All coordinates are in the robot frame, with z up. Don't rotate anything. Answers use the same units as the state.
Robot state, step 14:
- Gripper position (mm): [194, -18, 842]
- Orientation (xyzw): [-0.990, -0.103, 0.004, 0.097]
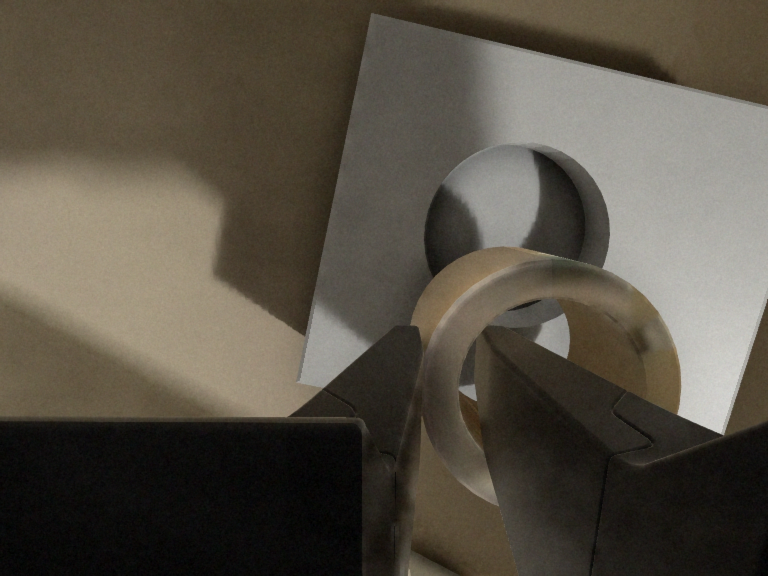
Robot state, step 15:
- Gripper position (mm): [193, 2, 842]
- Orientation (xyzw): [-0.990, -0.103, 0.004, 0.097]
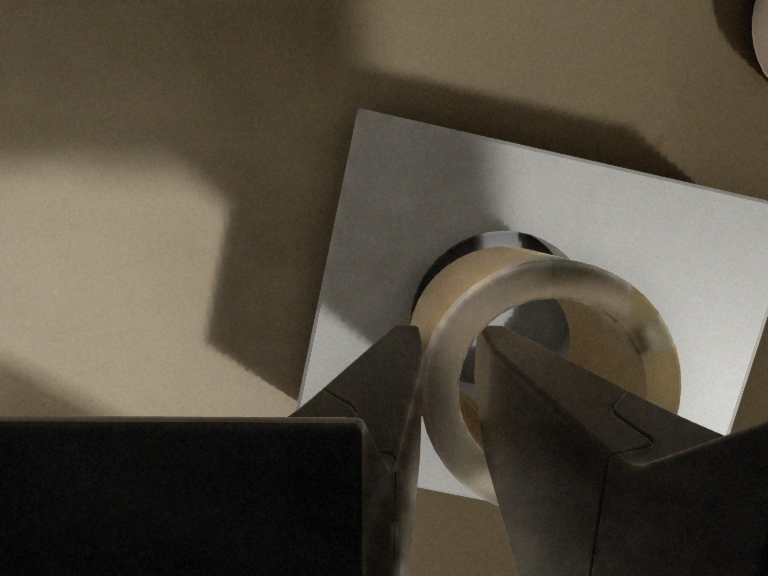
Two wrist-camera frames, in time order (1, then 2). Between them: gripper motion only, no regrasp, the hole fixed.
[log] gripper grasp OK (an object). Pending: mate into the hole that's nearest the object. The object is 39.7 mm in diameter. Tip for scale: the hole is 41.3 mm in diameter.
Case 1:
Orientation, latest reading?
[-0.990, -0.103, 0.004, 0.097]
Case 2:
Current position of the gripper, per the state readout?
[193, 2, 842]
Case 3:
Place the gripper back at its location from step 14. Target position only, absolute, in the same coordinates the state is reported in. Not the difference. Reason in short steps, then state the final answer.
Now at [193, 2, 842]
Move by [1, -20, 0]
x: 193 + 1 = 194
y: 2 - 20 = -18
z: 842 + 0 = 842
=> [194, -18, 842]
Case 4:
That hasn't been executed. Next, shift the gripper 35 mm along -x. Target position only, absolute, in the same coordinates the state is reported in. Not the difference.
[158, 2, 842]
